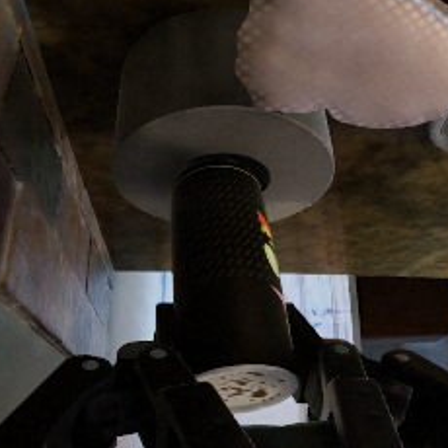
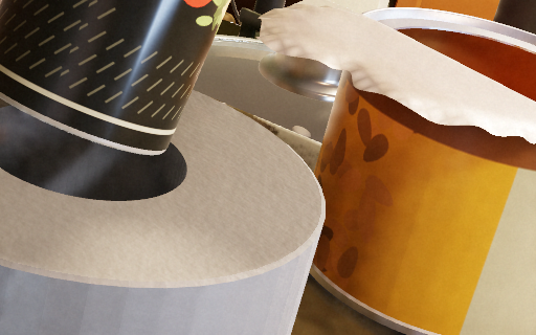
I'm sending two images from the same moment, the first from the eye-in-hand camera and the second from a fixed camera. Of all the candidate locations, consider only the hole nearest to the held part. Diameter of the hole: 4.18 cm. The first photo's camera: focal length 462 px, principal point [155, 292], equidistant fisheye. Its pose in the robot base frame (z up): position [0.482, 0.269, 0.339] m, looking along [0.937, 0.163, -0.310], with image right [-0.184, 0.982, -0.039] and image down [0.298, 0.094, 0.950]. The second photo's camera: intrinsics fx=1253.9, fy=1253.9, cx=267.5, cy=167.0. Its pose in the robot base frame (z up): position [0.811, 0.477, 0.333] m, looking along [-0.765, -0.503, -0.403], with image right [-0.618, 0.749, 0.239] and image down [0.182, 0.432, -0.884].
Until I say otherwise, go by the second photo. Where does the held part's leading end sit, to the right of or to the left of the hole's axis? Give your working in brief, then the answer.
Leading end at [71, 111], hole at [82, 148]
Gap along the axis ≈ 6.6 mm
Pushed straight in, it lands at [65, 142]
Its miss has a component of 18.3 px to the left
Scale that way ≈ 5.2 px/mm
Offset = 18.3 / 5.2 = 3.5 mm
Final answer: Left

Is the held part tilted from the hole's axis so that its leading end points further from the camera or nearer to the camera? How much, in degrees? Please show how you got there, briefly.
If it were straight, the held part would be seen about 67° from end-on
It's seen about 79° from end-on
Its tail end leans 79 - 67 = 12° further from the camera, so its leading end points nearer to the camera
Final answer: 12° nearer

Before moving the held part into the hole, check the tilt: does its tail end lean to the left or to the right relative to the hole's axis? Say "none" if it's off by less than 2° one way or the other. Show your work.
Leading end at [71, 111]
20 mm back along its center line: [111, 16]
If it were straight, that would be at [90, 14]
The difference has a component of 21.1 px to the right
At about 5.38 px/mm, that's 21.1 / 5.38 = 3.9 mm
Its tail end leans asin(3.9 / 20) = 11° that way, so its leading end points to the left
Final answer: Right

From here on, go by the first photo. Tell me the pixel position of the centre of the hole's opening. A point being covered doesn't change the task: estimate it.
[223, 180]

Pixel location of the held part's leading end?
[215, 193]

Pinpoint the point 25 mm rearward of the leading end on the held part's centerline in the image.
[221, 236]

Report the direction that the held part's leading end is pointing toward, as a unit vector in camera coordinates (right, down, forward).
[-0.02, -0.82, 0.57]

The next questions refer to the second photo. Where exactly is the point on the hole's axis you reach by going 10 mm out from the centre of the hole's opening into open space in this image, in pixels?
[92, 101]

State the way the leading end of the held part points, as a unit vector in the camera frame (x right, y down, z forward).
[-0.41, 0.90, 0.17]

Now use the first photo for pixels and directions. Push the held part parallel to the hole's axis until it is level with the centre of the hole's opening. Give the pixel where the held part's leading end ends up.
[214, 180]
